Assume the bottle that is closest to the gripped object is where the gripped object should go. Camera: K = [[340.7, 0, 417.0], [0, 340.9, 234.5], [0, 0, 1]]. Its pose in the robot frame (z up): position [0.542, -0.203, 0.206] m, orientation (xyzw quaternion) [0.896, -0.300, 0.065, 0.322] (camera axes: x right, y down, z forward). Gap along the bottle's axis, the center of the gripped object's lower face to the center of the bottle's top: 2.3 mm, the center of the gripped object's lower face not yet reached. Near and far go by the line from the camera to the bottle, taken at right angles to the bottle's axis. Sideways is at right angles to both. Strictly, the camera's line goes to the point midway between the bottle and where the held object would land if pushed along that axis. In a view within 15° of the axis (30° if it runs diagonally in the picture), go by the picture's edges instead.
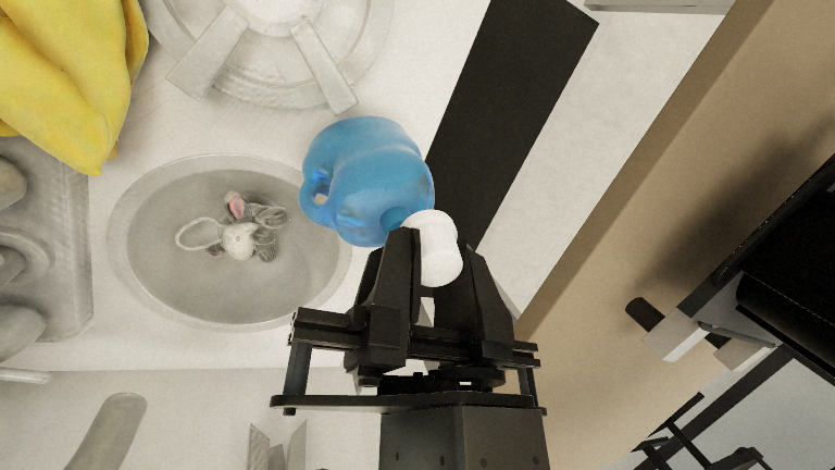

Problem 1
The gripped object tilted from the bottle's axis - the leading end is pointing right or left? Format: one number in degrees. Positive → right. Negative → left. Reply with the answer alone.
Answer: +9
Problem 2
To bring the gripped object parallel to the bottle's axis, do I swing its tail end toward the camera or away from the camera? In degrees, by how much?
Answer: 2° toward
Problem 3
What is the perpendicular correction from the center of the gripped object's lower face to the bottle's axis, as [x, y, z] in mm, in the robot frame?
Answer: [-8.9, 4.6, 0.0]
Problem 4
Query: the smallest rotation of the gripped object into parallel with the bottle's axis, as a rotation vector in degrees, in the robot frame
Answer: [-1, 9, 0]
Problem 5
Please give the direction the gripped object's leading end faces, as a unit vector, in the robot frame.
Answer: [0.16, 0.02, -0.99]
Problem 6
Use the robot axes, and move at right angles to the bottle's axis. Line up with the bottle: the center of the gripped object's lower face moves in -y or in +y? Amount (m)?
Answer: 0.005 m +y
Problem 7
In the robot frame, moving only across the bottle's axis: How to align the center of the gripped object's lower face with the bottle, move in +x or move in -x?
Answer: -x
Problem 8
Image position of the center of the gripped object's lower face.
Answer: (426,232)
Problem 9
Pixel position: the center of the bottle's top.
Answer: (402,235)
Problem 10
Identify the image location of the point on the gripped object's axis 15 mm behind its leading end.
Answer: (433,255)
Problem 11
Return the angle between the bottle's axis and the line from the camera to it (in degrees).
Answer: 37
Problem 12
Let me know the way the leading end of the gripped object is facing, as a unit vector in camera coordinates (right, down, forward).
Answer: [-0.19, -0.63, 0.75]
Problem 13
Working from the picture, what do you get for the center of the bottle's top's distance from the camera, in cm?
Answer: 15.0 cm
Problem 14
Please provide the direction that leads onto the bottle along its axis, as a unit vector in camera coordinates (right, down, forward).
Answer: [-0.31, -0.54, 0.78]
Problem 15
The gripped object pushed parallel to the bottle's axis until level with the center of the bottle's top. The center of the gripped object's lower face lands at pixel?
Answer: (424,229)
